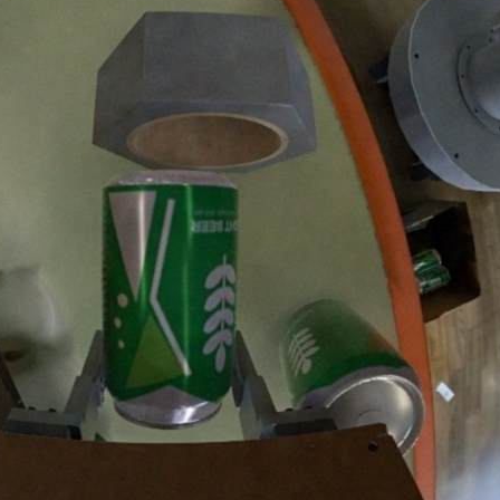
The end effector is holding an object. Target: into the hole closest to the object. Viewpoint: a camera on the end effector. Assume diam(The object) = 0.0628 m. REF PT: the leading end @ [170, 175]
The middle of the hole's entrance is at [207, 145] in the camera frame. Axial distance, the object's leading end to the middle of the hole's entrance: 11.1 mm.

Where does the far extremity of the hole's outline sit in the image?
[204, 166]
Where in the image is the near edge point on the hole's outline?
[211, 115]
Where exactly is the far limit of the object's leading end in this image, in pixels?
[172, 180]
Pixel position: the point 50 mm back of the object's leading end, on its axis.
[169, 284]
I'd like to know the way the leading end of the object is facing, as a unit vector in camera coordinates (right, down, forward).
[0.01, -1.00, -0.05]
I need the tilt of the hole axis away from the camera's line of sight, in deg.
70°
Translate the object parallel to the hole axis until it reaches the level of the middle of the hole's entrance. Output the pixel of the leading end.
[170, 152]
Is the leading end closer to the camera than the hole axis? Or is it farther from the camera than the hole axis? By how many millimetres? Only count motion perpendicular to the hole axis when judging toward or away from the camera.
farther, 10 mm
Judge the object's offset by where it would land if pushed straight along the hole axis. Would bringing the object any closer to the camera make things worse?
No
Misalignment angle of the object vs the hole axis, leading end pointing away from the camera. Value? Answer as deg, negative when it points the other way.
-10
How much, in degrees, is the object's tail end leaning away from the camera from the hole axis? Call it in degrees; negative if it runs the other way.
10
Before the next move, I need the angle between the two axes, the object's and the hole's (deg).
10°
